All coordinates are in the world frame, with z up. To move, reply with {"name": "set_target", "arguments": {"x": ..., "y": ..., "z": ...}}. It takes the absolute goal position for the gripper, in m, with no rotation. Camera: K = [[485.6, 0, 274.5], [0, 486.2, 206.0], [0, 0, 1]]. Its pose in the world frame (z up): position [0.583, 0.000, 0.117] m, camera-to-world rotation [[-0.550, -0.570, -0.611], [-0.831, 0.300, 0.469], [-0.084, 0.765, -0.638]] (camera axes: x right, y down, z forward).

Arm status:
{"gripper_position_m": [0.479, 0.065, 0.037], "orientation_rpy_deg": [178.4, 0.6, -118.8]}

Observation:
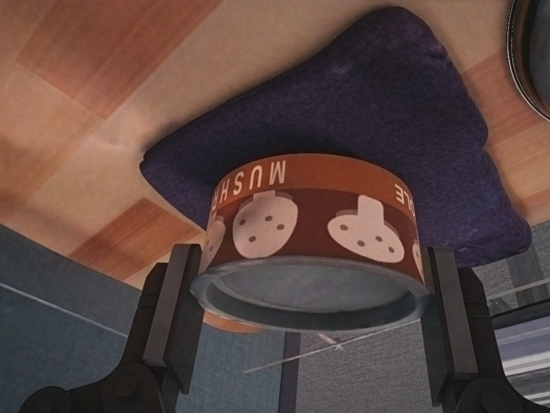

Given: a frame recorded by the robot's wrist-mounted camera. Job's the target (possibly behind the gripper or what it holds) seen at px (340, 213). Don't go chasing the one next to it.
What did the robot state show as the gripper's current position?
[0.479, 0.065, 0.037]
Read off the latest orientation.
[178.4, 0.6, -118.8]
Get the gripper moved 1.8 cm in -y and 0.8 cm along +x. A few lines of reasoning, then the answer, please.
Now at [0.479, 0.065, 0.037]
Move by [0.008, -0.018, 0.000]
x: 0.479 + 0.008 = 0.487
y: 0.065 - 0.018 = 0.047
z: 0.037 + 0.000 = 0.037
=> {"name": "set_target", "arguments": {"x": 0.487, "y": 0.047, "z": 0.037}}
